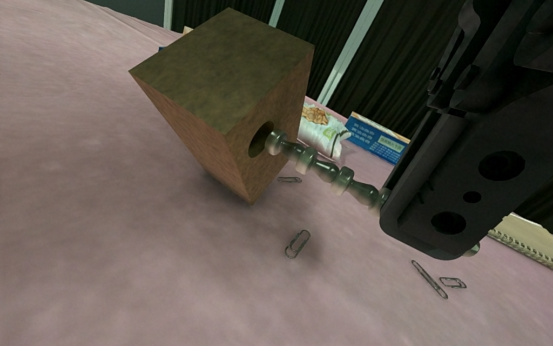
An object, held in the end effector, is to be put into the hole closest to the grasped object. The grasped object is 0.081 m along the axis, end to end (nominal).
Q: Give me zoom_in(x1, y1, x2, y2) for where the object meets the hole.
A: zoom_in(220, 90, 380, 250)
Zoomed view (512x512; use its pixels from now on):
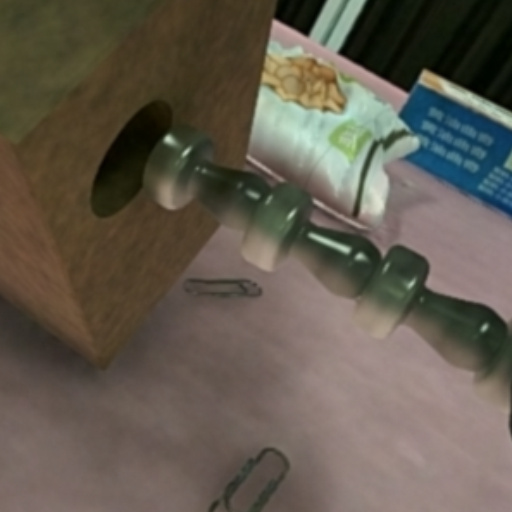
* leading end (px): (163, 158)
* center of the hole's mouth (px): (133, 161)
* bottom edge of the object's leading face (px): (144, 195)
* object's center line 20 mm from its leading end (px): (288, 226)
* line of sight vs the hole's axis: 67°
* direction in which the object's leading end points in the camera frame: [-0.82, -0.49, 0.28]
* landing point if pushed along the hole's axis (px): (153, 152)
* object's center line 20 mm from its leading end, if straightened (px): (284, 233)
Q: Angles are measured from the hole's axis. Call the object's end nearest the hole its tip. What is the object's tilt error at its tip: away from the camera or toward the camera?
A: The tip is off by 2° away from the camera.
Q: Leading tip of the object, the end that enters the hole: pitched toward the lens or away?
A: Away
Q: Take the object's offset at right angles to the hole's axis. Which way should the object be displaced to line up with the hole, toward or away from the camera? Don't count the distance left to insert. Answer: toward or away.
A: toward
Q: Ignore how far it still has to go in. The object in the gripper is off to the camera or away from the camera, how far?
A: Away from the camera, 4.8 mm.
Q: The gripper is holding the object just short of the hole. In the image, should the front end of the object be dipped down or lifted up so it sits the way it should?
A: up
